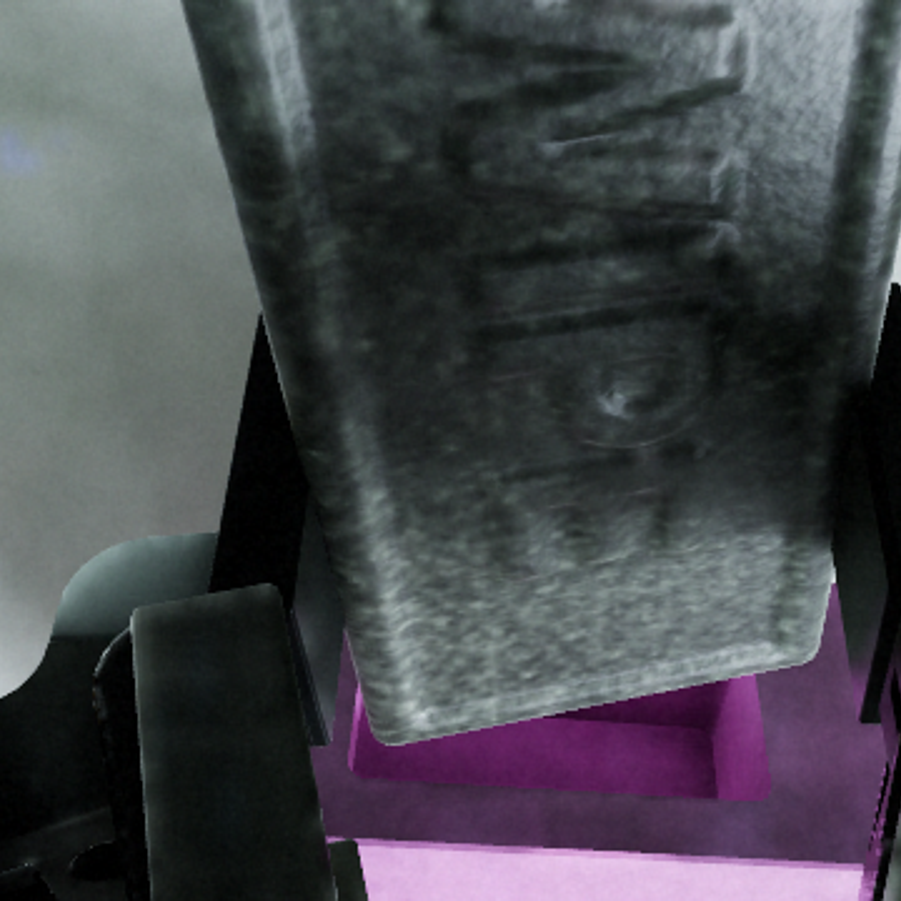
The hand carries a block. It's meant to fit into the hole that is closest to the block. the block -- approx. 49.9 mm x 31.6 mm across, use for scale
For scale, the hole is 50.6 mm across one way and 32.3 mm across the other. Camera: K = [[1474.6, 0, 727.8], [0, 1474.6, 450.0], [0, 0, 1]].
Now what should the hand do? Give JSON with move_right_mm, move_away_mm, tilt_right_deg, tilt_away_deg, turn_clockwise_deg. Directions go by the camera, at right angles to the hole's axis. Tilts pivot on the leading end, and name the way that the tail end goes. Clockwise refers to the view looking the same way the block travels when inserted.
{"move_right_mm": 0.7, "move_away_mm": 3.9, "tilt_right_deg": 8, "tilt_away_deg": 13, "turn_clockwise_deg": 11}

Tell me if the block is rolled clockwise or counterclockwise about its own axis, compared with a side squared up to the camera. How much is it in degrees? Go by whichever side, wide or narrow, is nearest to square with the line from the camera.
Counterclockwise, 10°

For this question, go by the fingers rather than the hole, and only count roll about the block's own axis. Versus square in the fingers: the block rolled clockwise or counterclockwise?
Counterclockwise
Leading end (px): (577, 594)
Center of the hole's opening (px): (564, 687)
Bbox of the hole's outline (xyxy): [345, 580, 773, 802]
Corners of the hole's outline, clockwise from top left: (372, 580), (746, 612), (773, 802), (345, 777)
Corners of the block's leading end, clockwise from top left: (347, 525), (747, 458), (820, 666), (377, 756)
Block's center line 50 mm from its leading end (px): (566, 282)
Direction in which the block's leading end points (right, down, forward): [-0.06, 0.64, 0.77]
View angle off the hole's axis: 43°
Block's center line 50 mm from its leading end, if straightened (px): (654, 221)
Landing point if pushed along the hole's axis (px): (554, 708)
